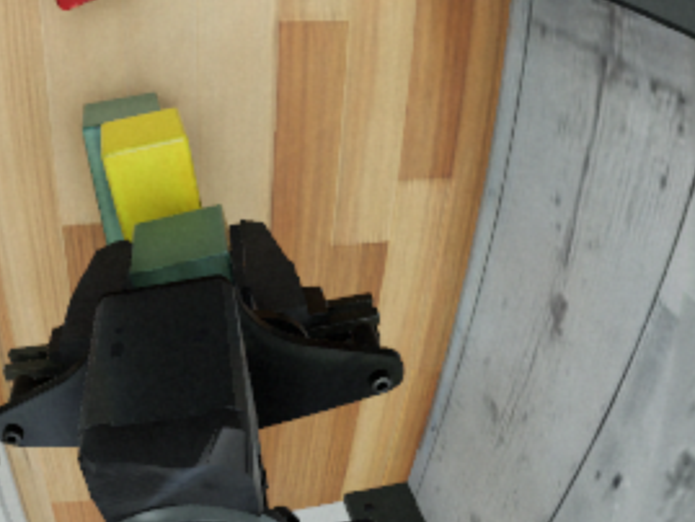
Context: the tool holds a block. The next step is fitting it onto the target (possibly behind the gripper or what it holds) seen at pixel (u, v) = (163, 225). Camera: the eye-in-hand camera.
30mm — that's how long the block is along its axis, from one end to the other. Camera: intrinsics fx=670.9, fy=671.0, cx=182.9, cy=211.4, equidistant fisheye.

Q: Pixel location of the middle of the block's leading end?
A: [188, 251]

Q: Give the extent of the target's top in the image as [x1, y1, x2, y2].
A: [99, 134, 219, 305]

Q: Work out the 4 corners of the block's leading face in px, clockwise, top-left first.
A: [132, 222], [221, 202], [241, 277], [157, 296]

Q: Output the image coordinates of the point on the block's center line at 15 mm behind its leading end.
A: [189, 276]

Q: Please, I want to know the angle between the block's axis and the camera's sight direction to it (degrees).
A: 31.4 degrees

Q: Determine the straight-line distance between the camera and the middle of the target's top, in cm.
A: 22.3 cm

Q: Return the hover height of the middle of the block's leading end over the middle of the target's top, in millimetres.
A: 8.1 mm

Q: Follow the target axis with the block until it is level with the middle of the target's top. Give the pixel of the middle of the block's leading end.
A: [185, 238]

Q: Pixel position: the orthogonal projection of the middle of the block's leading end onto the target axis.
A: [165, 238]

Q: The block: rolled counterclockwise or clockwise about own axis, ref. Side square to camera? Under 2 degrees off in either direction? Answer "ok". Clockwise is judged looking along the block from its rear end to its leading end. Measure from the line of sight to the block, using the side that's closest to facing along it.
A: counterclockwise

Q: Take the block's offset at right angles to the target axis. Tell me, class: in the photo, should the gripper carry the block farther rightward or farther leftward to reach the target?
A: It should carry it farther leftward.

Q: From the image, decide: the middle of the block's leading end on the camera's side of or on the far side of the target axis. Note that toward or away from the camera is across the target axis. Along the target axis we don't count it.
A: far side

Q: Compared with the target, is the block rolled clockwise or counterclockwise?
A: counterclockwise

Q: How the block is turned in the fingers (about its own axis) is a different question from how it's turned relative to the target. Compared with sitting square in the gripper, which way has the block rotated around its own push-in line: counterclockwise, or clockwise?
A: It has rotated counterclockwise, by 3.7 degrees.

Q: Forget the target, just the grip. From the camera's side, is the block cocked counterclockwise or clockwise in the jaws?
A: counterclockwise
